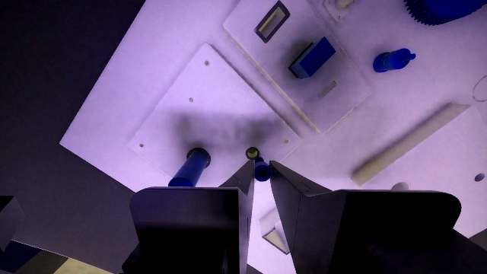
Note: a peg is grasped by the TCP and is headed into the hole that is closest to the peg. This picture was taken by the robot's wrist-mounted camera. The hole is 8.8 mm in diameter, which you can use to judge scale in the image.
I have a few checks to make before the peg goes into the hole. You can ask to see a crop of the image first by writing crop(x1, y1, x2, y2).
crop(210, 110, 310, 210)
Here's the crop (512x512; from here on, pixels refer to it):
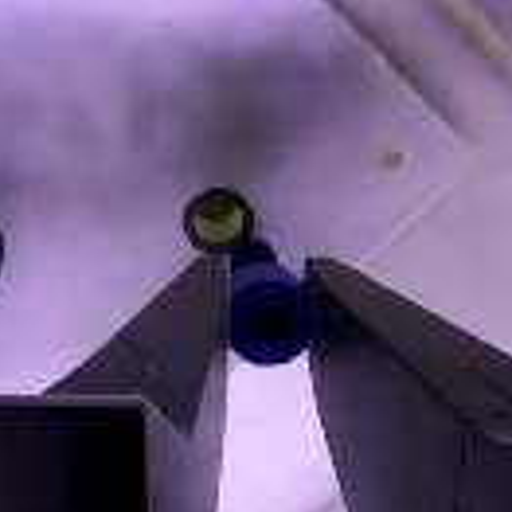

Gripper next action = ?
Swing the peg's rear end 9.1° further from the camera, pivoting on its leading end. Move the peg 4.4 mm to the left and 7.7 mm nearer to the camera. Then slide it straight in.

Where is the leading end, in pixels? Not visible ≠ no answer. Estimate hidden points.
(252,259)

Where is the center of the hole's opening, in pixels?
(218,222)

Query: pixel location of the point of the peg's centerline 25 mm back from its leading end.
(266,315)

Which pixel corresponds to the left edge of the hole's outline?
(193,227)

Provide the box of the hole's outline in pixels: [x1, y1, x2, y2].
[193, 199, 243, 244]

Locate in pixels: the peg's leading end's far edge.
(256,281)

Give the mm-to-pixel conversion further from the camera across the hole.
5.2

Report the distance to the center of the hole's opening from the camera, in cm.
12.9 cm

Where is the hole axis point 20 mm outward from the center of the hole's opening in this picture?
(228,277)

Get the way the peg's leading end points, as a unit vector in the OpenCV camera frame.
[0.02, -0.15, 0.99]

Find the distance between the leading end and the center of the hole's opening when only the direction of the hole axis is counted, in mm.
1.4 mm

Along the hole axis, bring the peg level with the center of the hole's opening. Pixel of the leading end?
(251,255)
